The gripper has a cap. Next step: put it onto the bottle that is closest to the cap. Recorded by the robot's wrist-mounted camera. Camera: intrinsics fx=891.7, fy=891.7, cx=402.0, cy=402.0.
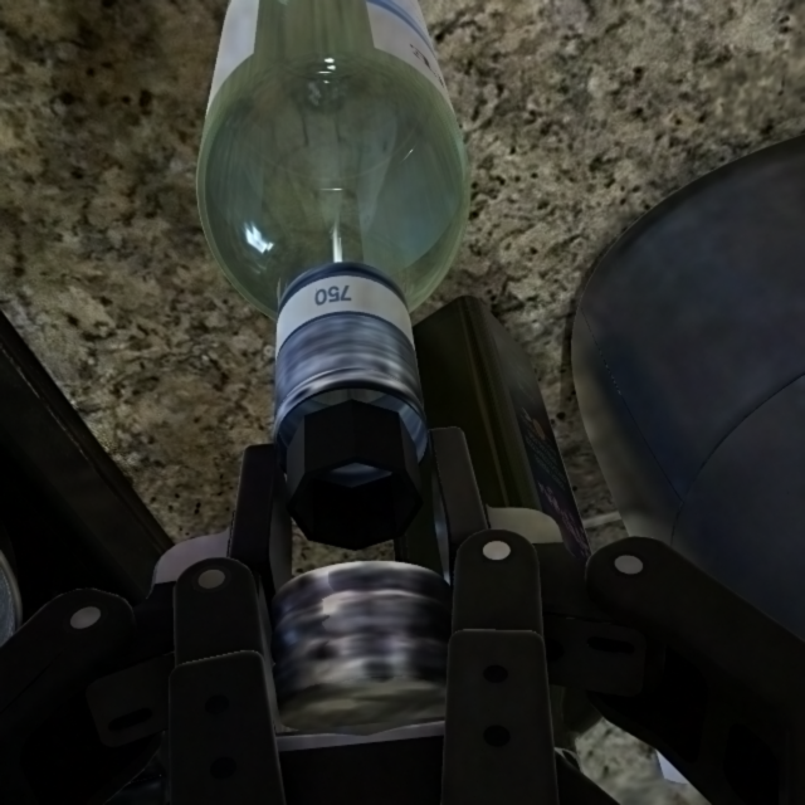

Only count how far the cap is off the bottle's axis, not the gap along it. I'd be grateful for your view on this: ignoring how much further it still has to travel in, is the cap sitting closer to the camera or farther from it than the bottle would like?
farther
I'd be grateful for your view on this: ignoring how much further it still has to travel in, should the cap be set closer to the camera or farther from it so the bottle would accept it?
closer
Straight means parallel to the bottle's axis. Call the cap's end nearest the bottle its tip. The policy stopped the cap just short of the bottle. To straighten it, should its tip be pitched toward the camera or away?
Its tip should be pitched away from the camera.
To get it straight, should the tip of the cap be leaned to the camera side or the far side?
Lean it 15° to the far side.
